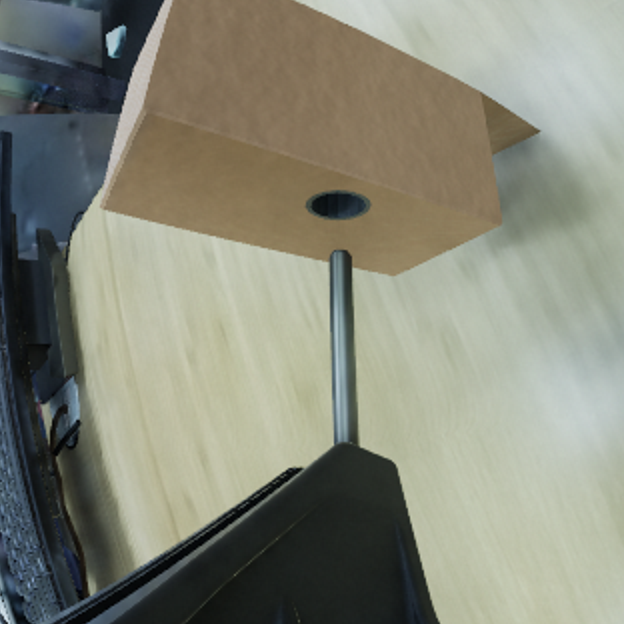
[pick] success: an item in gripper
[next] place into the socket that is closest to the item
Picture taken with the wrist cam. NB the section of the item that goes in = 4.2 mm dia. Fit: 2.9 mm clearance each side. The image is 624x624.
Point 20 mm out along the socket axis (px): (339, 310)
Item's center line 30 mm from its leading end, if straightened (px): (343, 417)
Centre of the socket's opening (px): (338, 206)
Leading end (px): (340, 252)
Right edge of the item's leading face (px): (351, 252)
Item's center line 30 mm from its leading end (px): (345, 416)
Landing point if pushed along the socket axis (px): (339, 213)
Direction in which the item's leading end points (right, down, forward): [-0.05, -0.90, 0.44]

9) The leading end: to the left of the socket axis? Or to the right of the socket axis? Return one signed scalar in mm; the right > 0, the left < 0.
0

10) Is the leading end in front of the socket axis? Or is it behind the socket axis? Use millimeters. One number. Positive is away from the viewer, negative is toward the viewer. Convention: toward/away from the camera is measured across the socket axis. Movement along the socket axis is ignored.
+3

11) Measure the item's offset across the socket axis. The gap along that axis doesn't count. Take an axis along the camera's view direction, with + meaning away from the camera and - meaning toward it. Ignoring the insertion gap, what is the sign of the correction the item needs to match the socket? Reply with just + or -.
-
